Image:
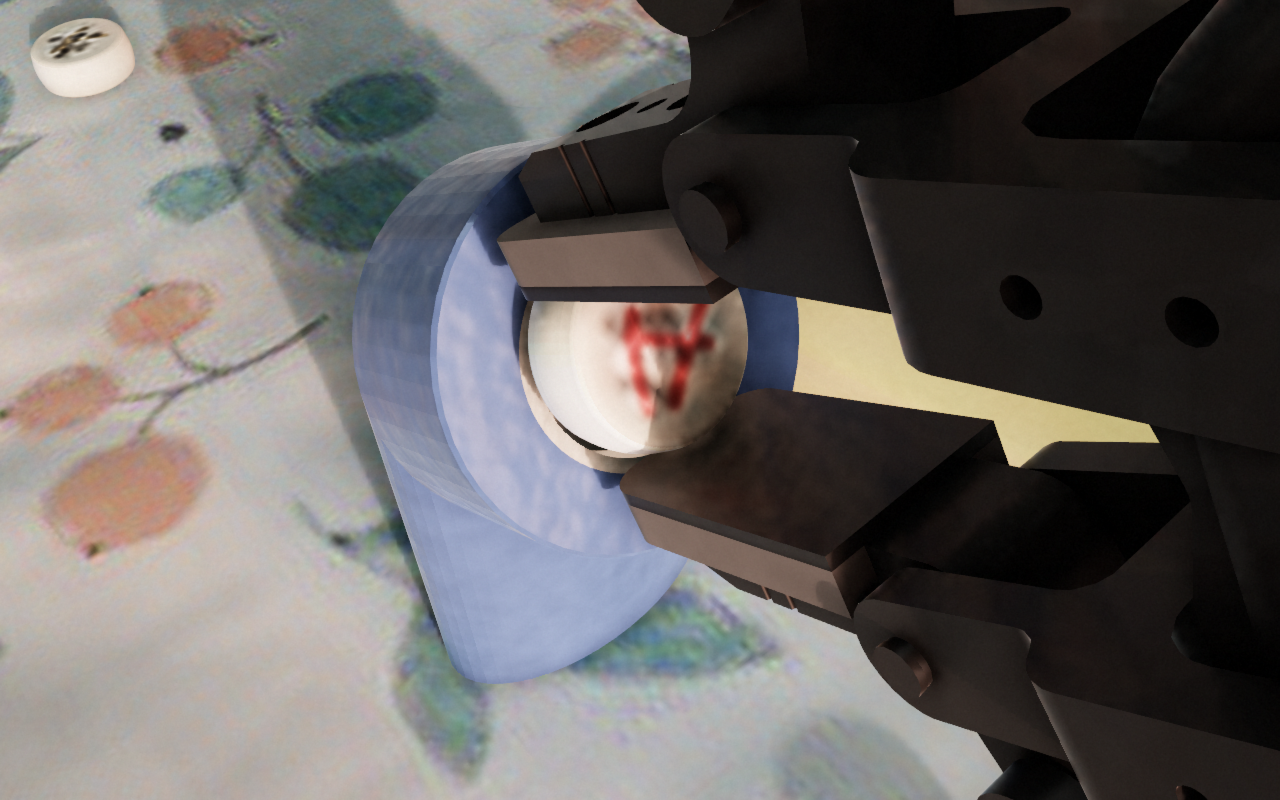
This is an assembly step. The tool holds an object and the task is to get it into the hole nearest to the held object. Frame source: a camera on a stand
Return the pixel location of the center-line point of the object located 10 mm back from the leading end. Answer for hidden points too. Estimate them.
(668, 340)
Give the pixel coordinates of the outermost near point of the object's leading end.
(523, 326)
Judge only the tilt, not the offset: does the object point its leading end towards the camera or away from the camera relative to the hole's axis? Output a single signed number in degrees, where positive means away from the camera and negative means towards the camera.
-4.6
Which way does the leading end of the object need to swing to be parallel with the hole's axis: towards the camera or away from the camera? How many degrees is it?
Away, 4.6°
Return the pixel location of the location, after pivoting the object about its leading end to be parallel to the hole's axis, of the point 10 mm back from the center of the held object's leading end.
(661, 347)
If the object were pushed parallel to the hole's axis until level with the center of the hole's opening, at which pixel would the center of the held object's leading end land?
(599, 338)
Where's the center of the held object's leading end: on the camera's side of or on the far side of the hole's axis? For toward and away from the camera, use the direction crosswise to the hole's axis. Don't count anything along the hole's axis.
Camera's side
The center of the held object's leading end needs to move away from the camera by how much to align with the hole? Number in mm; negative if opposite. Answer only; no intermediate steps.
4.7
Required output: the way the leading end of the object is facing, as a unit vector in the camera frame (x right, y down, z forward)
[-0.60, -0.04, 0.80]
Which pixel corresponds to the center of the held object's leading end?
(613, 340)
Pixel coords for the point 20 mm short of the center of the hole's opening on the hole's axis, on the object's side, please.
(734, 361)
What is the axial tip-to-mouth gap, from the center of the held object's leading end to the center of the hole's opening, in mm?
3.2 mm
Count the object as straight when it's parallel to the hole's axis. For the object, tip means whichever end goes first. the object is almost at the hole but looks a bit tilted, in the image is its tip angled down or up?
its tip is angled down.
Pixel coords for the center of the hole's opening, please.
(634, 347)
